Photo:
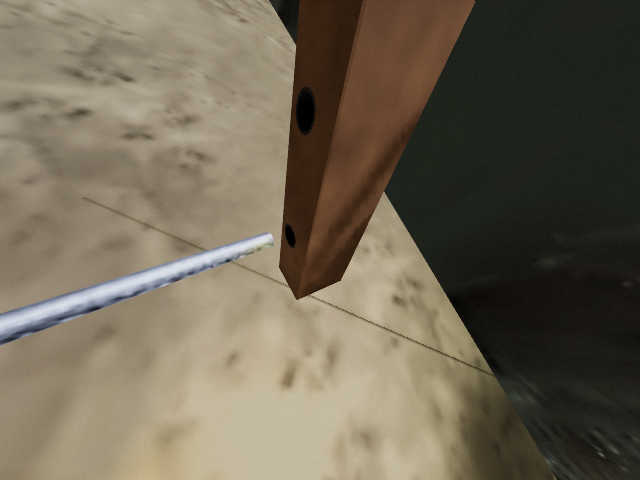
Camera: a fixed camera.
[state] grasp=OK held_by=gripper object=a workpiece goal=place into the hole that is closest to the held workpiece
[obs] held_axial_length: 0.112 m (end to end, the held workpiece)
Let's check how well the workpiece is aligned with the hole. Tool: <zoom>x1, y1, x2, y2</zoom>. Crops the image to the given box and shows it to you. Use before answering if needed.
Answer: <zoom>170, 150, 330, 310</zoom>
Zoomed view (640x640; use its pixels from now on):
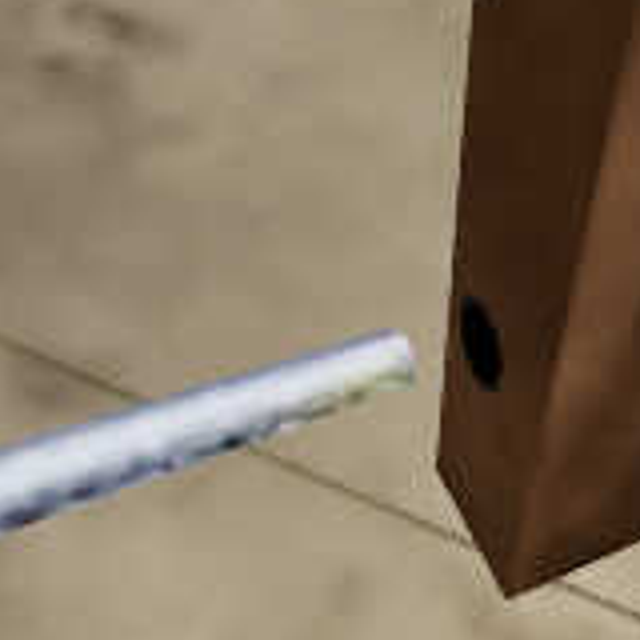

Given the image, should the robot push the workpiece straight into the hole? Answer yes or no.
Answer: No. Swing the workpiece's rear end 4.5° up in the image and 8.6° away from the camera, pivoting on its leading end. Move the workpiece 1.4 mm away from the camera. Then slide it straight in.

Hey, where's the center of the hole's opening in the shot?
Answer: [479, 344]

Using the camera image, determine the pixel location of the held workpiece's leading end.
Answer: [402, 356]

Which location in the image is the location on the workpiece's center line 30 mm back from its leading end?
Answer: [50, 474]

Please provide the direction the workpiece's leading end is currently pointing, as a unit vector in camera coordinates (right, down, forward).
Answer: [0.73, -0.30, 0.61]

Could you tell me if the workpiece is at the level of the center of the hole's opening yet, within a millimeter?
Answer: No

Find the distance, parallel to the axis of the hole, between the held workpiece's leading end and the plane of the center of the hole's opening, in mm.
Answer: 8.8 mm

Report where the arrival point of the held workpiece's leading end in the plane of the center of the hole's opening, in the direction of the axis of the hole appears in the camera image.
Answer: [482, 336]
